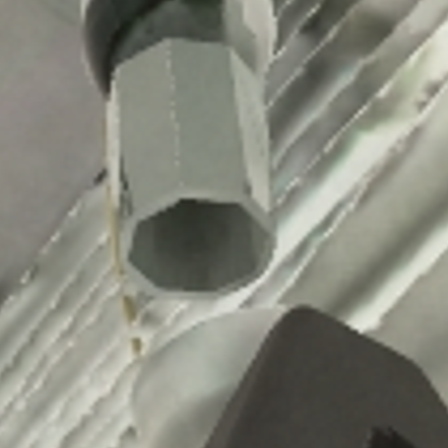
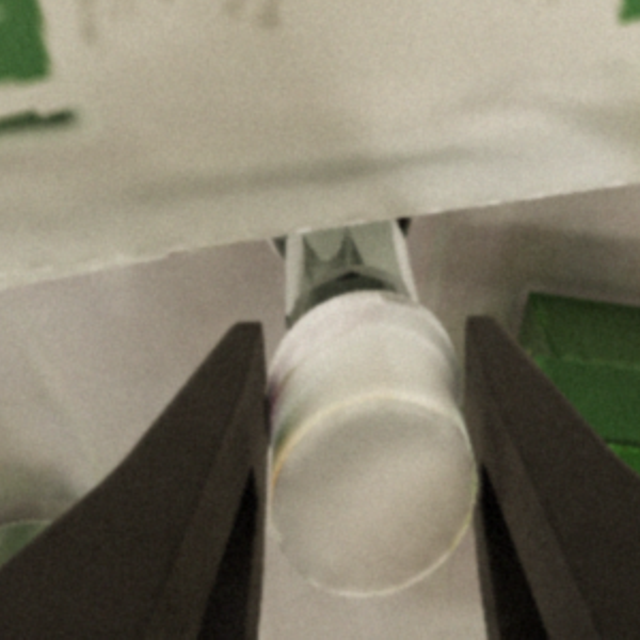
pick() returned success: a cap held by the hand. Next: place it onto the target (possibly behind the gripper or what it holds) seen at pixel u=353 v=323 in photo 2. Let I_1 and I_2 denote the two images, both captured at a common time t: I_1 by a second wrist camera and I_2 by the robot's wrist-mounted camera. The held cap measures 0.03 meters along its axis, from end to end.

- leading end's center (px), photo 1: x=228, y=370
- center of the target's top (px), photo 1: x=197, y=247
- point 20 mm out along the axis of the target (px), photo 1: x=215, y=406
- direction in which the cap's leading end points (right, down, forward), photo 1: [-0.37, -0.83, 0.41]
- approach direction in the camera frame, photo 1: [-0.17, -0.79, 0.58]
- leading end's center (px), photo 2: x=360, y=379
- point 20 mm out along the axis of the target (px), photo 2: x=362, y=422
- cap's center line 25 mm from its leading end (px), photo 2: x=370, y=475
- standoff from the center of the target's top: 1.50 cm
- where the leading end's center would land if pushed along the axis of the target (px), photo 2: x=354, y=309
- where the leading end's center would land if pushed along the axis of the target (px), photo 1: x=213, y=254
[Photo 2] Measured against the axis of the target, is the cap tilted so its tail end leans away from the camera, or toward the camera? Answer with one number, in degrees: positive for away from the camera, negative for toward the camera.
-15.3
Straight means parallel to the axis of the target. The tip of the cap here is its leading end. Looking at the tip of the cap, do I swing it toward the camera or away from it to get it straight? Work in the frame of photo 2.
Toward
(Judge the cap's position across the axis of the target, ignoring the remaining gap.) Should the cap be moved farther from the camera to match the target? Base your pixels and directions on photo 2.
Yes
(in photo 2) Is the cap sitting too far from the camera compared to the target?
No
